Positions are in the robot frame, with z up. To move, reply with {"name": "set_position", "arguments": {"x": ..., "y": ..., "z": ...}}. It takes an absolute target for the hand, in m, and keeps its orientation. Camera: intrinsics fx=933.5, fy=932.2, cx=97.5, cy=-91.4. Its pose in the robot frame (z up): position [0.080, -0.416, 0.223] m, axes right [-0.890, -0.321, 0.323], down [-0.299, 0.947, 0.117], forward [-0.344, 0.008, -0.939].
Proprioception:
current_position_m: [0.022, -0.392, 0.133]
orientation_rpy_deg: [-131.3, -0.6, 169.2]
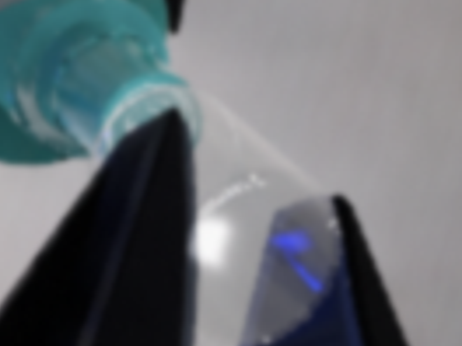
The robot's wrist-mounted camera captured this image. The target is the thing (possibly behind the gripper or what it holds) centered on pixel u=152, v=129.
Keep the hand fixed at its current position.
{"name": "set_position", "arguments": {"x": 0.022, "y": -0.392, "z": 0.133}}
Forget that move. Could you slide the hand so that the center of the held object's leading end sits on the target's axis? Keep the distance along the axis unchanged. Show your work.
Now at [0.022, -0.392, 0.133]
Move by [0.003, -0.004, 0.000]
x: 0.022 + 0.003 = 0.025
y: -0.392 - 0.004 = -0.396
z: 0.133 + 0.000 = 0.133
So: {"name": "set_position", "arguments": {"x": 0.025, "y": -0.396, "z": 0.133}}
